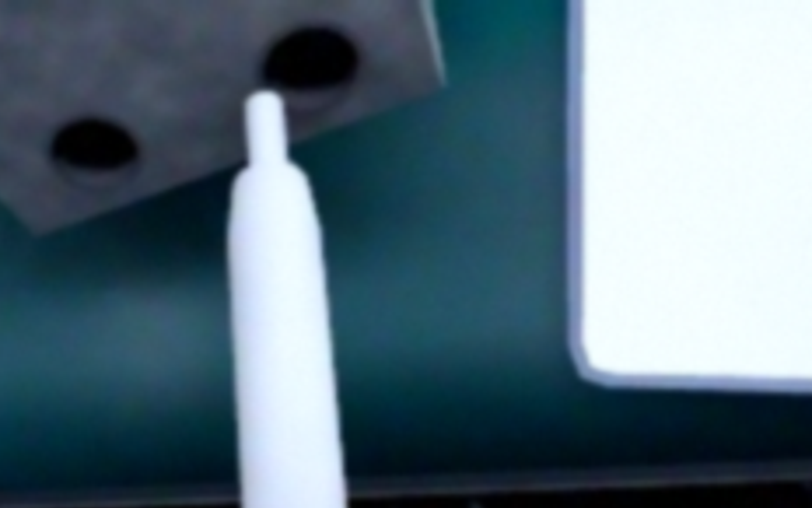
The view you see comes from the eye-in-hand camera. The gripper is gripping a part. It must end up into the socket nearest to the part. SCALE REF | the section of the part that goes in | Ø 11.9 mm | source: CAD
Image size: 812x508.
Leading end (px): (264, 106)
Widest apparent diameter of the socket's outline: 97 px
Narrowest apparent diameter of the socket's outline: 79 px
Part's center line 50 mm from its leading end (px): (287, 430)
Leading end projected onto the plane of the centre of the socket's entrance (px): (260, 61)

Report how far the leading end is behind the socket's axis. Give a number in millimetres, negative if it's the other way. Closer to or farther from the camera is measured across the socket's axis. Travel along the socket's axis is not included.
-2.5

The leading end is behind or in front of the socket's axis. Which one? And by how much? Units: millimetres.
In front, 2.5 mm

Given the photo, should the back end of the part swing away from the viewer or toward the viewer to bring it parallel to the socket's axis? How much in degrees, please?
Toward, 1 degree
